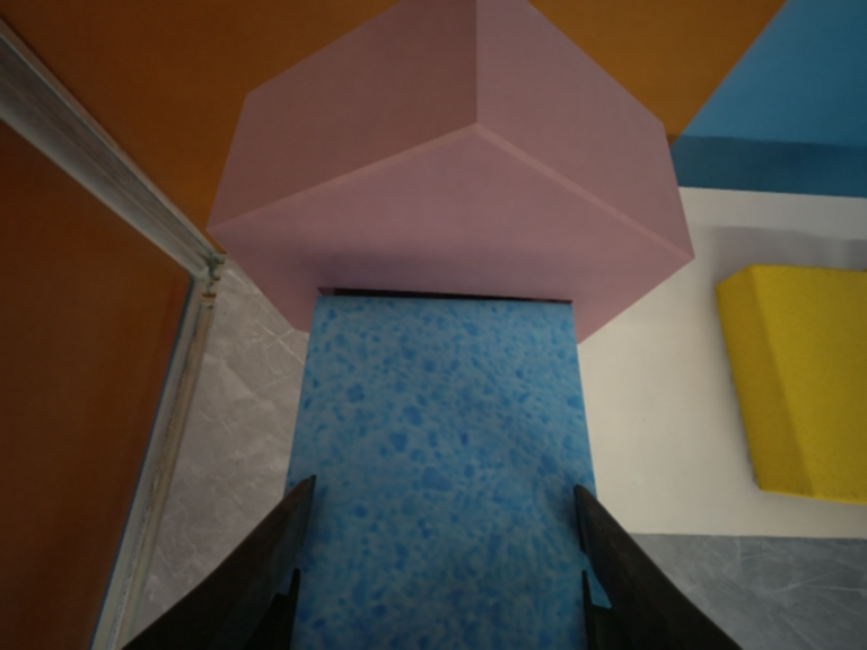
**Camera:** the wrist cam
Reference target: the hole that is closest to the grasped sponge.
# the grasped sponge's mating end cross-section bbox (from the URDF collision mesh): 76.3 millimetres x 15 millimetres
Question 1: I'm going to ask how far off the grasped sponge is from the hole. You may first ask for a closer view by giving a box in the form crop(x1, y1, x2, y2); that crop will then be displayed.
crop(170, 170, 650, 650)
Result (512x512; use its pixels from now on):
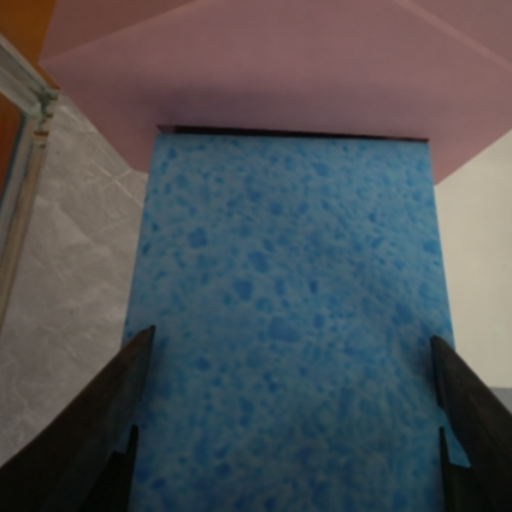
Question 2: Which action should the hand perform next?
Tilt the grasped sponge's back end 4 degrees further from the camera, pivoting on its leading end. Twist it 4 degrees clockwise, as seen from its back end. Move the grasped sponge 1 mm to the right. Then guide it straight in.
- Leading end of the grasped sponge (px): (289, 146)
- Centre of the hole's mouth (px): (292, 142)
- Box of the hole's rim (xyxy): [156, 123, 432, 159]
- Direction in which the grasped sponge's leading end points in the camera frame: [0.03, -0.91, 0.41]
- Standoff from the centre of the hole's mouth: 1 mm
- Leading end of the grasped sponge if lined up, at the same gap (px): (292, 146)
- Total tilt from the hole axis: 4 degrees
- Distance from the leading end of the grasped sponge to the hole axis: 1 mm
